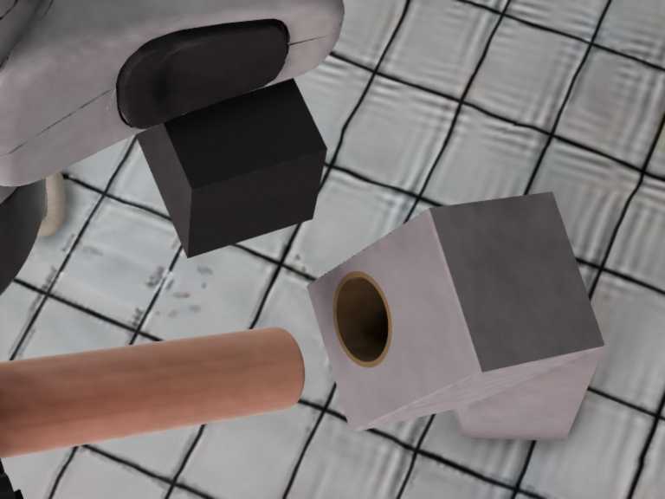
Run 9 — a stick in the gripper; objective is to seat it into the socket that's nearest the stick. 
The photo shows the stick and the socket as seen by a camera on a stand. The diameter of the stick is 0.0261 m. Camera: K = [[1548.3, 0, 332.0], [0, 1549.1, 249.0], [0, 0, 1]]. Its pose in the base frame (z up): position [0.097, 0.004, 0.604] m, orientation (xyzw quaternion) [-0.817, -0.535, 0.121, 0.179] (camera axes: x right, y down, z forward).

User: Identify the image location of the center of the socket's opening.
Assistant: (361, 319)
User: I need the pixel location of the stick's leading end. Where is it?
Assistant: (282, 367)
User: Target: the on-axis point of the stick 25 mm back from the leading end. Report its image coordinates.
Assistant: (214, 378)
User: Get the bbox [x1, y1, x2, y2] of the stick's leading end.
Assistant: [258, 325, 307, 409]
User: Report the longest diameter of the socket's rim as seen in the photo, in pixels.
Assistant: 86
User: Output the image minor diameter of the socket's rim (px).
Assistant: 50
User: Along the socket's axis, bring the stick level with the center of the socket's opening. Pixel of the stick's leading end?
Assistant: (361, 352)
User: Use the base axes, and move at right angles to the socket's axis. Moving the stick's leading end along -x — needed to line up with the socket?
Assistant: Yes
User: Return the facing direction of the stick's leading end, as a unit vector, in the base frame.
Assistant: [0.02, 0.85, -0.52]
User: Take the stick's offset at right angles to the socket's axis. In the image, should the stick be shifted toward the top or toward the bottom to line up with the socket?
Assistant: Toward the top
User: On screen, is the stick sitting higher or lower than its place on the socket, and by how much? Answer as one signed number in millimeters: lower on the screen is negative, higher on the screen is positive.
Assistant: -10.3 mm
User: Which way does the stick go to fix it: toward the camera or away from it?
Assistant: Toward the camera, 3.5 mm.
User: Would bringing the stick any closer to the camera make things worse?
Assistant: No
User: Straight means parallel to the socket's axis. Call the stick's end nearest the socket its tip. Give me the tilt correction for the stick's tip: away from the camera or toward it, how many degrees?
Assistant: Toward the camera, 2°
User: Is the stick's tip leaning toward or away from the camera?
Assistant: It's leaning away from the camera.
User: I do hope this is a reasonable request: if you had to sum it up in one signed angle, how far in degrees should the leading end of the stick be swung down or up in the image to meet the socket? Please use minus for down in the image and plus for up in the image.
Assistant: +2°
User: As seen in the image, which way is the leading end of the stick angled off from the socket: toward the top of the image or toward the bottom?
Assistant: bottom
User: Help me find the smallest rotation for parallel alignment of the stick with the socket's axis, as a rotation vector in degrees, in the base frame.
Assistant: [3, 0, 1]
